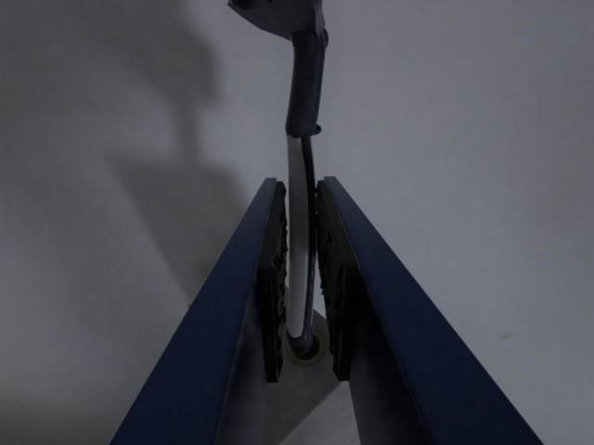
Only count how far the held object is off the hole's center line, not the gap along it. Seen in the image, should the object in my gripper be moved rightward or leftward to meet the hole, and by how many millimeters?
Rightward, 2.3 mm
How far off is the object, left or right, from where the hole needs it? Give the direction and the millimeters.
2.3 mm left
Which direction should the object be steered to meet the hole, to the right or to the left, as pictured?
It should be steered to the right.
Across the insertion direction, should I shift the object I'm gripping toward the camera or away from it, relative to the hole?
I should shift it away from the camera.
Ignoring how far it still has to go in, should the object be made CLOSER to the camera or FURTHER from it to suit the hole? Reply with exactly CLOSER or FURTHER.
FURTHER
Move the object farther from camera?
Yes
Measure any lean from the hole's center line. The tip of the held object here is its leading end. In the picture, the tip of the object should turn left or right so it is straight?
right
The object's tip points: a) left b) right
a
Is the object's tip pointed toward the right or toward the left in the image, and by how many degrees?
Toward the left, 15°
